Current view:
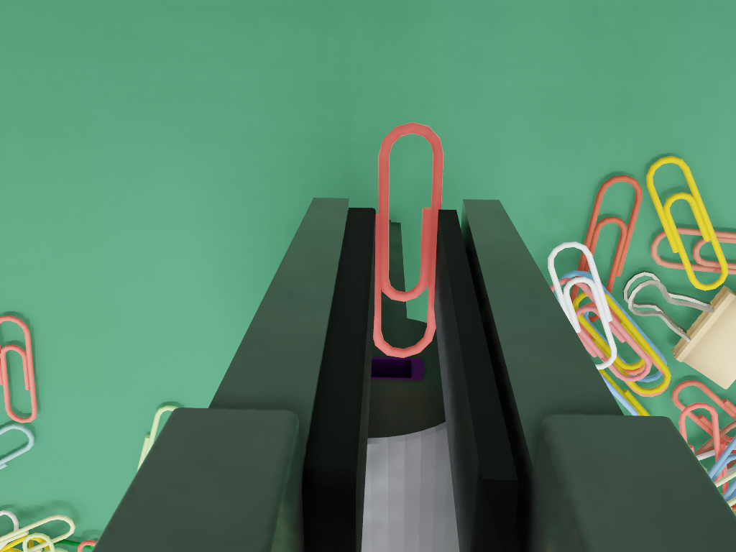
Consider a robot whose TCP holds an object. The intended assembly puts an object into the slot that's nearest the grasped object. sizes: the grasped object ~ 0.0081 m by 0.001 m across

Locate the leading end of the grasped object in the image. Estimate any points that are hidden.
(403, 358)
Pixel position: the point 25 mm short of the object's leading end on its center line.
(407, 147)
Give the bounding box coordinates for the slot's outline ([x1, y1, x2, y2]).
[322, 358, 414, 378]
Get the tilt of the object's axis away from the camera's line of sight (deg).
65°
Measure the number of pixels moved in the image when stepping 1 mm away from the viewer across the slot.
4.2
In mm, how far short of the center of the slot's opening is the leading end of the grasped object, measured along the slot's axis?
3.4 mm
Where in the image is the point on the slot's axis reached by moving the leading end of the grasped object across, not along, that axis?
(369, 344)
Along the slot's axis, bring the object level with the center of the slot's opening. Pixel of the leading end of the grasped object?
(403, 382)
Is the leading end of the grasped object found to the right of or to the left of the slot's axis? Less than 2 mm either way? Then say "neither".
Right
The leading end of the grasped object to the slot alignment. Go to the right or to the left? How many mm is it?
Left, 4.2 mm
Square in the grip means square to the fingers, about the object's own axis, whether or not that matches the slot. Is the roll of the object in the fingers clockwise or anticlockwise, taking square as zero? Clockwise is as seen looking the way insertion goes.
Anticlockwise
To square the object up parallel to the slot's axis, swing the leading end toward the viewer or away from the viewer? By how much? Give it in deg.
Away, 6°
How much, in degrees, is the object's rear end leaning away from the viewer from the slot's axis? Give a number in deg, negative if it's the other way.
6
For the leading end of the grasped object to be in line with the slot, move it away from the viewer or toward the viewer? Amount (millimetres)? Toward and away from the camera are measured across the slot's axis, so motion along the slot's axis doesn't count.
Away, 3.3 mm
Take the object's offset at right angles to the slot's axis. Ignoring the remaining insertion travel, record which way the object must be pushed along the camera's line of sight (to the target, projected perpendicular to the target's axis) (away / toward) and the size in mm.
Away, 3.3 mm
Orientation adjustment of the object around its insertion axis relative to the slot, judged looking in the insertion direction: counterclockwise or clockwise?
clockwise
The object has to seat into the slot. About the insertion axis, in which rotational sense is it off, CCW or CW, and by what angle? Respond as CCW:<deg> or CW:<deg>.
CCW:15
